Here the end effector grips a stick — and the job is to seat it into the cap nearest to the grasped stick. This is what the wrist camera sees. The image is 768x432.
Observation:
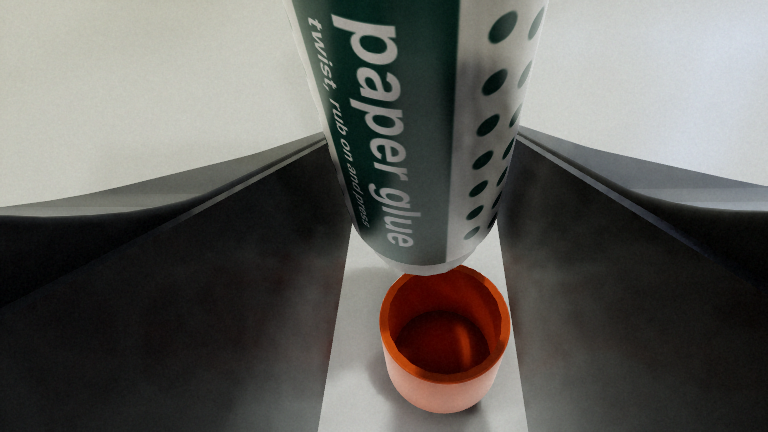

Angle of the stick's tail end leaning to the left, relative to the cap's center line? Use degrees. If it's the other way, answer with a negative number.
1
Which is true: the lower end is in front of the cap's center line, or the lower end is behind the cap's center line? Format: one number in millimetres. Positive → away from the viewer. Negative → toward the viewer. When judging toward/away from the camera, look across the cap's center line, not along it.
11.3
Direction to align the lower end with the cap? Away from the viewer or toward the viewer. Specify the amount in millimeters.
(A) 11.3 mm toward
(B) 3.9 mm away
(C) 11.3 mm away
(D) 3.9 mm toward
A
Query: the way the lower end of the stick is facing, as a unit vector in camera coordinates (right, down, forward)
[0.08, 0.45, 0.89]
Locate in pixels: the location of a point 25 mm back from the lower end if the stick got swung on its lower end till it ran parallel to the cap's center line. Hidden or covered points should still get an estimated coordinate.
(423, 133)
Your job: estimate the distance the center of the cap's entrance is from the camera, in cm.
12.0 cm
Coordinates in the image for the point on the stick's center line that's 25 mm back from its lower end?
(421, 149)
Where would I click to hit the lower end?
(423, 220)
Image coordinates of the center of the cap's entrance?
(444, 318)
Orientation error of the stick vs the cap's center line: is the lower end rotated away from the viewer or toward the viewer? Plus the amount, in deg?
8° away
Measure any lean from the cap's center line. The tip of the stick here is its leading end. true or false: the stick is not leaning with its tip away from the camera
false
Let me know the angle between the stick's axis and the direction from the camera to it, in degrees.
26
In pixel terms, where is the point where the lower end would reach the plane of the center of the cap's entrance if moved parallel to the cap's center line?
(423, 271)
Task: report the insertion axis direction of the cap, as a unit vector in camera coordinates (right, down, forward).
[0.06, 0.56, 0.83]
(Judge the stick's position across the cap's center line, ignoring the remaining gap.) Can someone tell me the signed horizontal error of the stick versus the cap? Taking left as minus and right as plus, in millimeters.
-4.9 mm
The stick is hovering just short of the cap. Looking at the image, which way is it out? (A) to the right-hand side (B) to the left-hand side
B
